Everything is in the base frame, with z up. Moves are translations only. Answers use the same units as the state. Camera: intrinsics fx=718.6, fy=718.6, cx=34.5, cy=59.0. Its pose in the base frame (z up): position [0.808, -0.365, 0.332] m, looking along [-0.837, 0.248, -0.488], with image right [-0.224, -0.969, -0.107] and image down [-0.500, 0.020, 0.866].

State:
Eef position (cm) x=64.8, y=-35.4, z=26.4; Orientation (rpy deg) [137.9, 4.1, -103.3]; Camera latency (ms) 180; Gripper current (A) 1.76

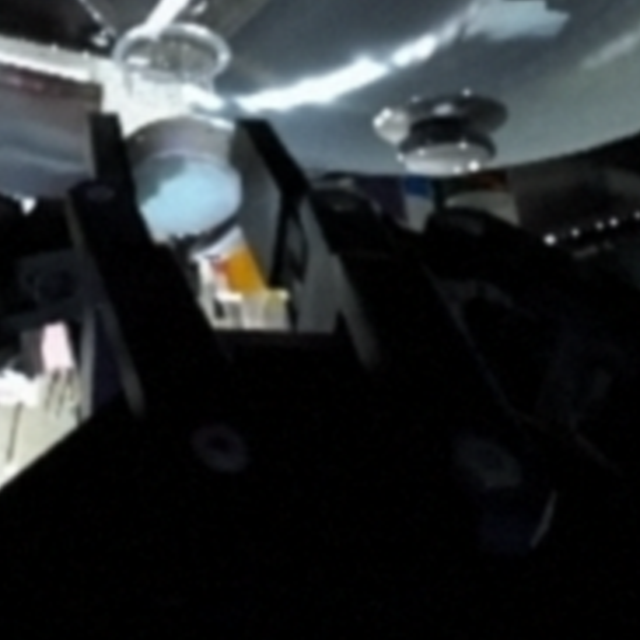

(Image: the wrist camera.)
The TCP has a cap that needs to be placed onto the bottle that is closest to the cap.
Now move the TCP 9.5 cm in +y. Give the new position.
x=64.8, y=-25.9, z=26.4
